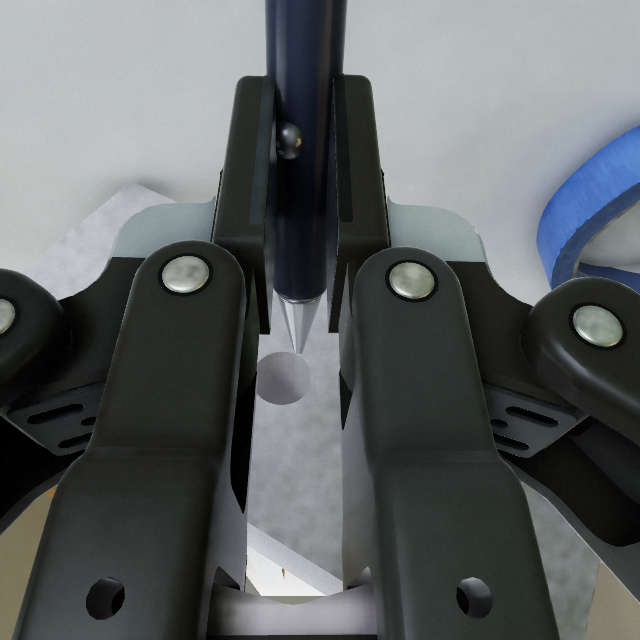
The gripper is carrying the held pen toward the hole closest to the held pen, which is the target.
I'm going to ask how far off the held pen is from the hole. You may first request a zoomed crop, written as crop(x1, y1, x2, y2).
crop(90, 120, 450, 480)
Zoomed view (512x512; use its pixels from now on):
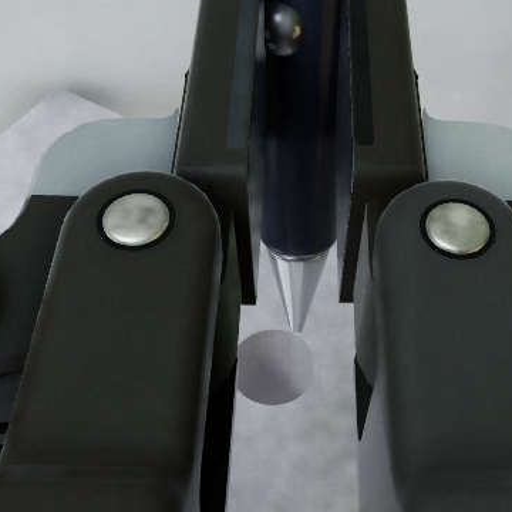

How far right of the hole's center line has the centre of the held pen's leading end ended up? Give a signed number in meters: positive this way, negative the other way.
0.0046

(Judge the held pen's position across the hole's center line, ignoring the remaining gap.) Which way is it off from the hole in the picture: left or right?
Right

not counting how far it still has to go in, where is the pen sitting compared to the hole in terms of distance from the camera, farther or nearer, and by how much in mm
nearer, 9.3 mm

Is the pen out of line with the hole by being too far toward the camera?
Yes

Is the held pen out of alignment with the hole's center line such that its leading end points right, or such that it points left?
Left

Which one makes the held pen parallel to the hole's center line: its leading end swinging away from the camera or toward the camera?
Away

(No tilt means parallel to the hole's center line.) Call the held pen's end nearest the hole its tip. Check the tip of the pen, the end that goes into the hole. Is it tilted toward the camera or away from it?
Toward the camera
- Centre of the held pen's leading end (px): (296, 330)
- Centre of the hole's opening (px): (273, 366)
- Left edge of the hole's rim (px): (229, 367)
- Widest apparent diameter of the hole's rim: 86 px
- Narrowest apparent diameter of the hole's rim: 75 px
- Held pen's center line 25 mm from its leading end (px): (298, 207)
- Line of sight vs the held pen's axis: 47°
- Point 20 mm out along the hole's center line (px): (270, 316)
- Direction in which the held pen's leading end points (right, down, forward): [-0.04, 0.77, 0.63]
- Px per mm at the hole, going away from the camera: 4.2
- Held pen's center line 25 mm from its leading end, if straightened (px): (296, 240)
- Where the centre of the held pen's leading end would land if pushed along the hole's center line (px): (296, 405)
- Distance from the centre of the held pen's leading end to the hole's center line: 0.0104 m
